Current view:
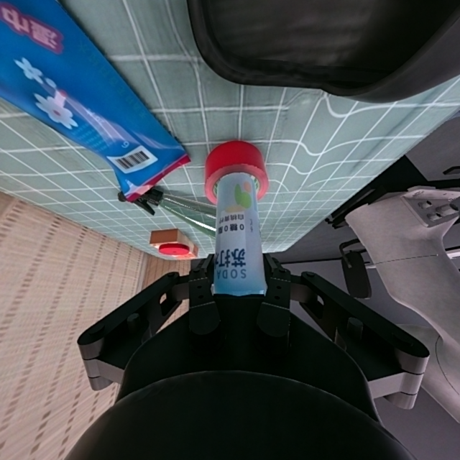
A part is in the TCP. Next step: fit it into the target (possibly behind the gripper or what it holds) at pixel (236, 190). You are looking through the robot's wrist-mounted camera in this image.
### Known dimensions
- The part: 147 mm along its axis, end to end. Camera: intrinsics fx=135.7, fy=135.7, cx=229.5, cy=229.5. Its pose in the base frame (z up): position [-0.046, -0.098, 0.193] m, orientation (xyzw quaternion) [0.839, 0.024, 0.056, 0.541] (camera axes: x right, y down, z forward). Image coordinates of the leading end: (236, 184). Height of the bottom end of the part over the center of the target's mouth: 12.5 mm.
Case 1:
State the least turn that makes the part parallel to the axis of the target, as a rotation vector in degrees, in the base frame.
[-2, 3, 0]
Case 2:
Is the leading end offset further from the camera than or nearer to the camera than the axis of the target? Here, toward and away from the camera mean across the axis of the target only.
nearer
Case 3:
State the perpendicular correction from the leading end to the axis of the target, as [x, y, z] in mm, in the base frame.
[5.7, -28.0, 0.0]
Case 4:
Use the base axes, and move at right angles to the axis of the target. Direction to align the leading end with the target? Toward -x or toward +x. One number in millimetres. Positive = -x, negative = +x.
-6
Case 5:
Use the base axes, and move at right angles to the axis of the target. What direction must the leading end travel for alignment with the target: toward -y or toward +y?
-y
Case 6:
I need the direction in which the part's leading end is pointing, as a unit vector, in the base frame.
[0.06, 0.03, -1.00]
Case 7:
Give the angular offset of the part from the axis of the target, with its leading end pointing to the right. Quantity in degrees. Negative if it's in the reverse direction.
3.7
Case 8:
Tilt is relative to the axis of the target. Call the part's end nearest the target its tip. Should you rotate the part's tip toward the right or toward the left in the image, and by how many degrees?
Toward the left, 3.7°
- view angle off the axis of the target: 50.2°
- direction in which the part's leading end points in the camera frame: [-0.01, -0.92, 0.38]
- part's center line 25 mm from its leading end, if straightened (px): (237, 199)
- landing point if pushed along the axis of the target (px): (235, 177)
